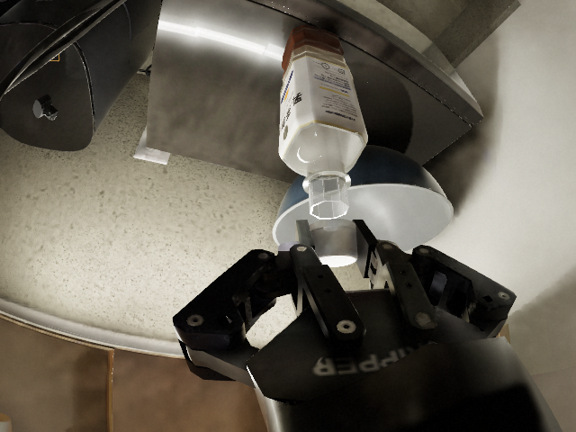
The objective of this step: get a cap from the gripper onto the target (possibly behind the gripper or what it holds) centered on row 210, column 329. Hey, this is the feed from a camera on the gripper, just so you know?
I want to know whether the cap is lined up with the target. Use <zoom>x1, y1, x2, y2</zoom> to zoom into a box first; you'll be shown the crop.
<zoom>290, 170, 400, 280</zoom>
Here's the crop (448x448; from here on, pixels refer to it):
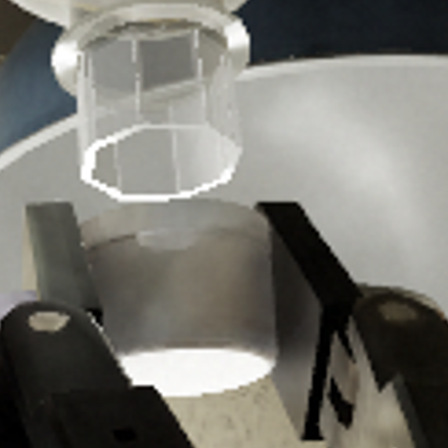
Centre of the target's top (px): (160, 164)
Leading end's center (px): (167, 238)
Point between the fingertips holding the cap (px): (158, 257)
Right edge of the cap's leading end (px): (269, 229)
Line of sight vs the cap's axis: 68.5 degrees
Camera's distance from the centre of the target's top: 17.5 cm
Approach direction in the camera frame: [0.00, -0.89, 0.46]
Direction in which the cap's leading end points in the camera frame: [-0.01, -0.91, 0.42]
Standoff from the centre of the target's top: 13.0 mm
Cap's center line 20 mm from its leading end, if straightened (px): (175, 362)
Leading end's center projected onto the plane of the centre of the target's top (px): (161, 163)

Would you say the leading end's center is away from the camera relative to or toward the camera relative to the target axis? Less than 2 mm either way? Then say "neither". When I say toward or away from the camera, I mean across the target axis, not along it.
neither

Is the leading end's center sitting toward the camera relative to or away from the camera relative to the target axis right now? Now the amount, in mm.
Toward, 0.2 mm

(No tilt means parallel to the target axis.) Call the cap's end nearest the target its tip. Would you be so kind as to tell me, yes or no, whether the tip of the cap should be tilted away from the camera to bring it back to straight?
Yes

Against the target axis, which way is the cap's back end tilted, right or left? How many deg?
Right, 0.3 degrees
